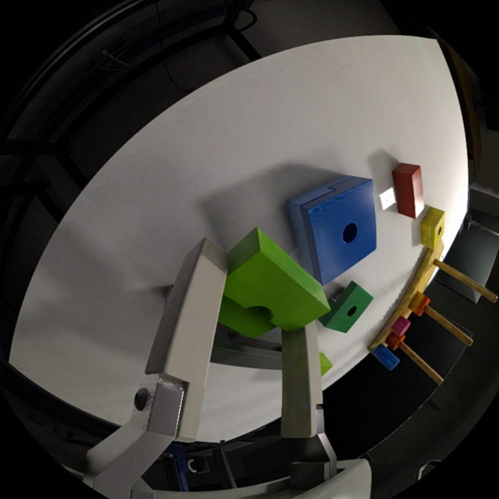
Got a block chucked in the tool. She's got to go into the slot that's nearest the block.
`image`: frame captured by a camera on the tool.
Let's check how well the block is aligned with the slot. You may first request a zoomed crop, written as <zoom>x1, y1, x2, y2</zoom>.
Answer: <zoom>90, 180, 350, 440</zoom>
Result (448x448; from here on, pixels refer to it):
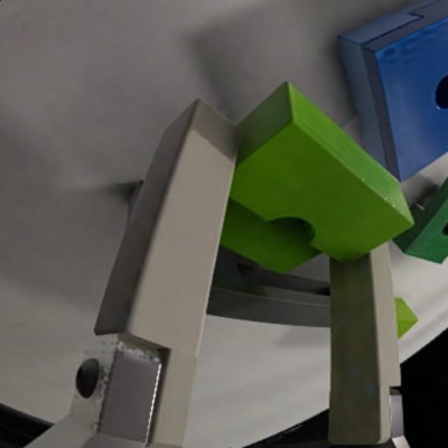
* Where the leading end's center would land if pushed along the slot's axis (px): x=214, y=255
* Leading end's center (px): x=227, y=237
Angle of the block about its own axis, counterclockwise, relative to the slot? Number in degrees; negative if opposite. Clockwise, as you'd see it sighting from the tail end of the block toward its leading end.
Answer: -6
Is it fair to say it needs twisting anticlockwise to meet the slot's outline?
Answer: Yes
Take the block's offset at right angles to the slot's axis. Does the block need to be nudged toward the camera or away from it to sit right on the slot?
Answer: Away from it
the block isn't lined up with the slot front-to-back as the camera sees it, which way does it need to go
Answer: back, away from the camera
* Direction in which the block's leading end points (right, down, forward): [-0.70, 0.60, 0.38]
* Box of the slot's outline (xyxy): [235, 262, 344, 297]
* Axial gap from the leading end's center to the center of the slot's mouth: 10.5 mm
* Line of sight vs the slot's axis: 60°
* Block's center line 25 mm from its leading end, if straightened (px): x=262, y=187
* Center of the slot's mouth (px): x=295, y=283
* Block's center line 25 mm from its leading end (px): x=273, y=206
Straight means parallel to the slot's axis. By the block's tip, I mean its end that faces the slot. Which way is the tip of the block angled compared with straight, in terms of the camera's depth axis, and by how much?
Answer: Away from the camera, 10°
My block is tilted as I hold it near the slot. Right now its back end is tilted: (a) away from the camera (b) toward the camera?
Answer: b
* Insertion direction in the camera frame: [-0.54, 0.83, 0.16]
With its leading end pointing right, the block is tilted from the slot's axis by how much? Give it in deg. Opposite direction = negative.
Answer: -18
